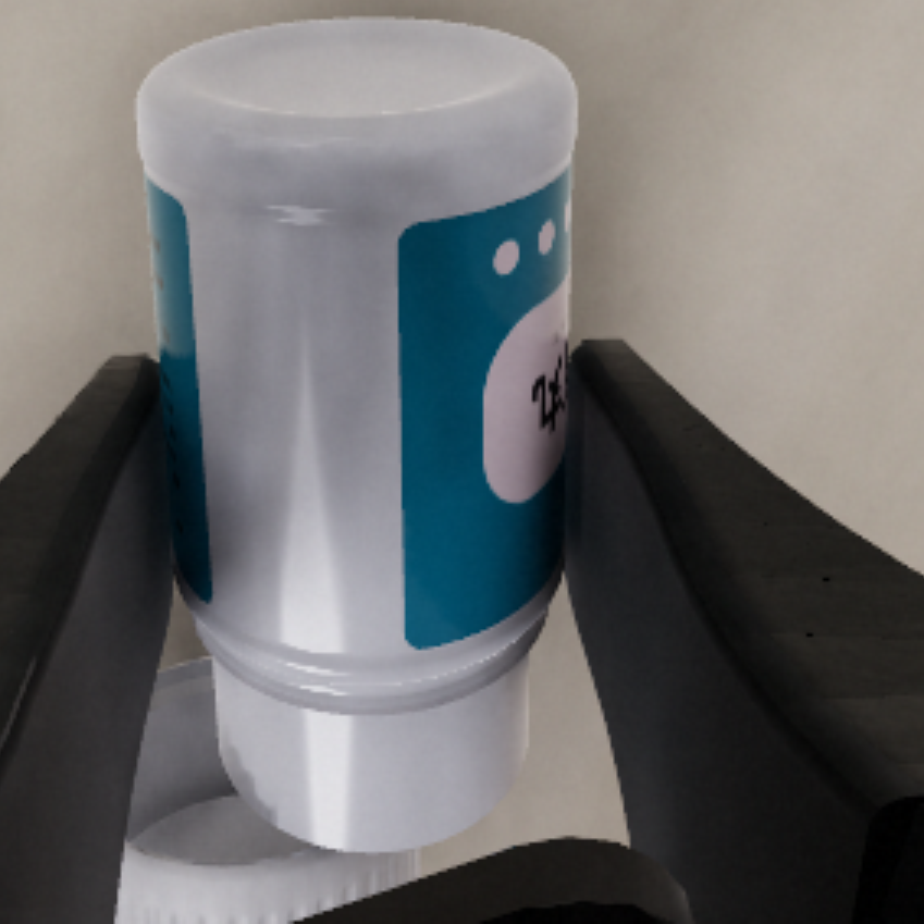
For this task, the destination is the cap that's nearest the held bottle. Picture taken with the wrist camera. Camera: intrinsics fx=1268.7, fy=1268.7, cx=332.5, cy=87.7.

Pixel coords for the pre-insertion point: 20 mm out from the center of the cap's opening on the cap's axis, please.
(236, 559)

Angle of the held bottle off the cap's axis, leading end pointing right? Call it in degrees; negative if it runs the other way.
+1

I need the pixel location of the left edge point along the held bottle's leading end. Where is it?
(218, 729)

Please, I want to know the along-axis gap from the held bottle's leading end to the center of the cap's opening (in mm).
4.2 mm

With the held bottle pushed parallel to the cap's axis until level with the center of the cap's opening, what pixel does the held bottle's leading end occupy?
(373, 759)

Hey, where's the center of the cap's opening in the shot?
(242, 745)

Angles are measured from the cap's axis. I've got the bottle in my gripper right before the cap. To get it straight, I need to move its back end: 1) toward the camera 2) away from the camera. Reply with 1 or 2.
2

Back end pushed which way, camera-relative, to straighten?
Away from the camera.

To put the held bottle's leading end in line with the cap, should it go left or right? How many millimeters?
left, 13.3 mm

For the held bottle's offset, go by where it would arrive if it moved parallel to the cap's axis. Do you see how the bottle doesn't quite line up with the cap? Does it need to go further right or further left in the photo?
It needs to go further left.

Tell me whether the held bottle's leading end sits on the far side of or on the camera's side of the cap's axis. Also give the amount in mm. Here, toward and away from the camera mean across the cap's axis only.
camera's side, 3.4 mm

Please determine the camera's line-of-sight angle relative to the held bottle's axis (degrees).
47°

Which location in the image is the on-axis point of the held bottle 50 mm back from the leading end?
(359, 261)

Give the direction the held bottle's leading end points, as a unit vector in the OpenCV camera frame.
[0.03, 0.96, 0.28]

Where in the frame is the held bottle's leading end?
(372, 720)
